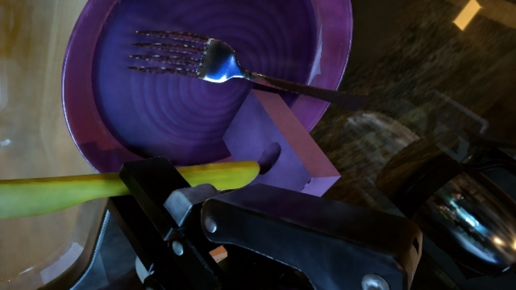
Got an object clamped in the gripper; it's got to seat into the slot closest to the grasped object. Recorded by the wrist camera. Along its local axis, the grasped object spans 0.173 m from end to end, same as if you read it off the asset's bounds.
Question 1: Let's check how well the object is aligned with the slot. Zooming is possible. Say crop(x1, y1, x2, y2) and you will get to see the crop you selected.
crop(140, 80, 310, 250)
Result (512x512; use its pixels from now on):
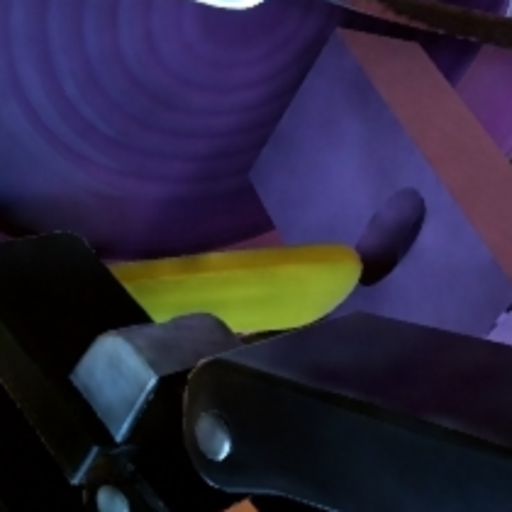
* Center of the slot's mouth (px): (387, 237)
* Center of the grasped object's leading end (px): (348, 283)
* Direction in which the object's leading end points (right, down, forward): [0.68, 0.02, 0.73]
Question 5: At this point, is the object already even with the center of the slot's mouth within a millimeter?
No
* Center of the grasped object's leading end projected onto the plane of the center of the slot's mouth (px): (382, 282)
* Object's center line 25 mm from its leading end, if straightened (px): (248, 288)
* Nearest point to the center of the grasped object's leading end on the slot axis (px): (352, 237)
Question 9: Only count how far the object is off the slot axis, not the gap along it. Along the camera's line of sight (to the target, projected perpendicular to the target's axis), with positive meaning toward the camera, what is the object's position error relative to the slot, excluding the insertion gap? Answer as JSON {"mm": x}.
{"mm": -1.8}
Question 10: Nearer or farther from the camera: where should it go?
nearer
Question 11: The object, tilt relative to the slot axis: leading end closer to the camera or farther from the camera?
Farther
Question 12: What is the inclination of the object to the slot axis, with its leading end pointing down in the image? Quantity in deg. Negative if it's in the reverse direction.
-1
